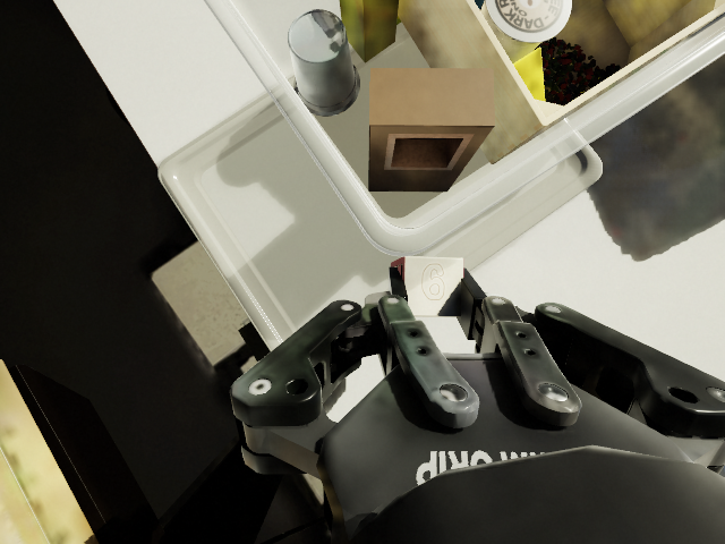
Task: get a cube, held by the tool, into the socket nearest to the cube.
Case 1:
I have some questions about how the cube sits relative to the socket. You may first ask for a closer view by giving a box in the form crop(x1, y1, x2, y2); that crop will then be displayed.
crop(290, 100, 570, 380)
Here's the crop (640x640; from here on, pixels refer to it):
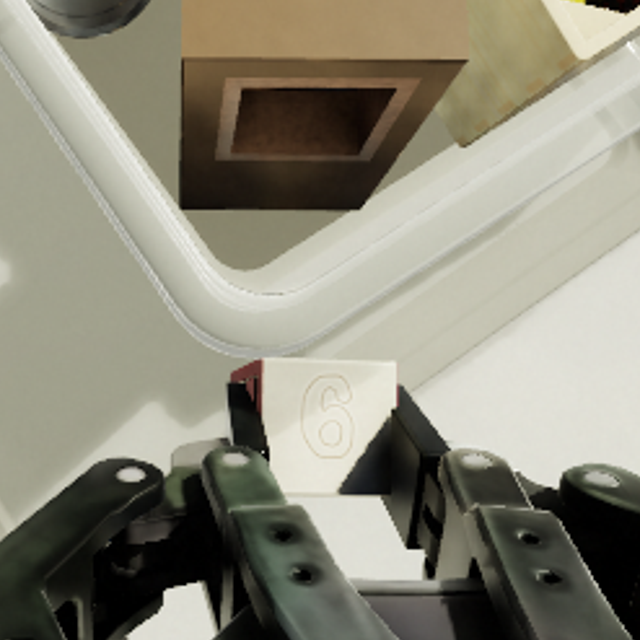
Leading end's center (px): (307, 367)
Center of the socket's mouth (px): (305, 124)
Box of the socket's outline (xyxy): [230, 87, 397, 155]
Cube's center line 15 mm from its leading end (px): (307, 430)
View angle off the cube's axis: 83°
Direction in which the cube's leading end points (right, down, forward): [0.02, -1.00, 0.09]
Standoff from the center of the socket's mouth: 59.0 mm
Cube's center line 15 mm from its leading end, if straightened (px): (307, 430)
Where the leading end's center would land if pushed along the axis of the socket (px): (306, 128)
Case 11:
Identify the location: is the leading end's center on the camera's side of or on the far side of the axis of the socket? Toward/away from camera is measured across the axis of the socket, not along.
Far side
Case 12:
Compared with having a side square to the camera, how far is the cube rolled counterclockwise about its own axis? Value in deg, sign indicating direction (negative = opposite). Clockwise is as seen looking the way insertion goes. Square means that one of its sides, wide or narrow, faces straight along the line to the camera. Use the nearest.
-19
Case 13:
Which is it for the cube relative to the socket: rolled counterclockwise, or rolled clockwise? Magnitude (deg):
9° clockwise
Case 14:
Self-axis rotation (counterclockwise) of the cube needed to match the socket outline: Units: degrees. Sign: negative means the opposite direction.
9
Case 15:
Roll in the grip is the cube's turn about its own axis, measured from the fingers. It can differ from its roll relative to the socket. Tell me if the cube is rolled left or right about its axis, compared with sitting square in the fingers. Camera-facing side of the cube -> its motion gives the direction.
Right
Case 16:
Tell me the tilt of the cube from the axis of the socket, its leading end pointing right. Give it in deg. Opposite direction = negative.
0
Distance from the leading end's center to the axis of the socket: 2.0 mm
